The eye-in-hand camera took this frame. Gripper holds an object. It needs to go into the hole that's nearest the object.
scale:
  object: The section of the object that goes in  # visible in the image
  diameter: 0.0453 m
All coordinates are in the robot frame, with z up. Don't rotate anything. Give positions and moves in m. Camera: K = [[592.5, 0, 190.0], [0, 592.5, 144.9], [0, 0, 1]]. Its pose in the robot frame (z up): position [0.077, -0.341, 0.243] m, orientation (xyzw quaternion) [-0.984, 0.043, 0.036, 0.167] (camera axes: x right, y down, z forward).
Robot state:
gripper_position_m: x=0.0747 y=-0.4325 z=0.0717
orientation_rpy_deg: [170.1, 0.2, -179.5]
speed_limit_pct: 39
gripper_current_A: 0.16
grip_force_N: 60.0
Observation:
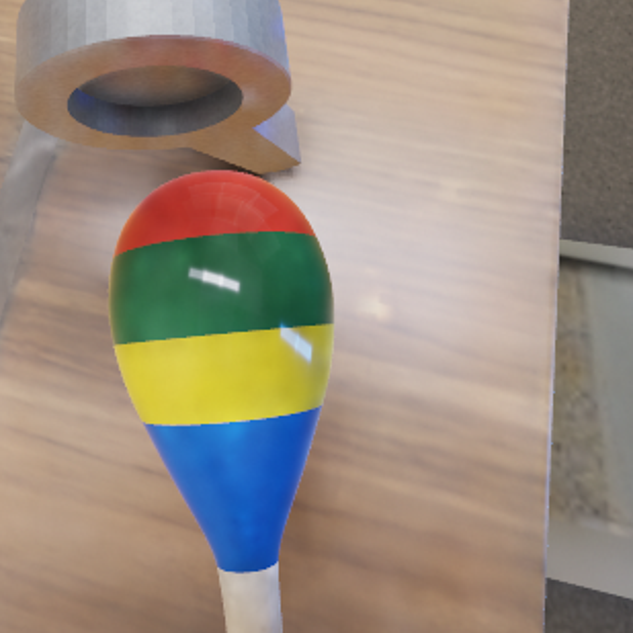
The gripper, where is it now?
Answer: x=0.0747 y=-0.4325 z=0.0717
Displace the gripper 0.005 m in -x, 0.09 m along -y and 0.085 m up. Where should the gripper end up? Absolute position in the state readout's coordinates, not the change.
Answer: x=0.0697 y=-0.5225 z=0.1567
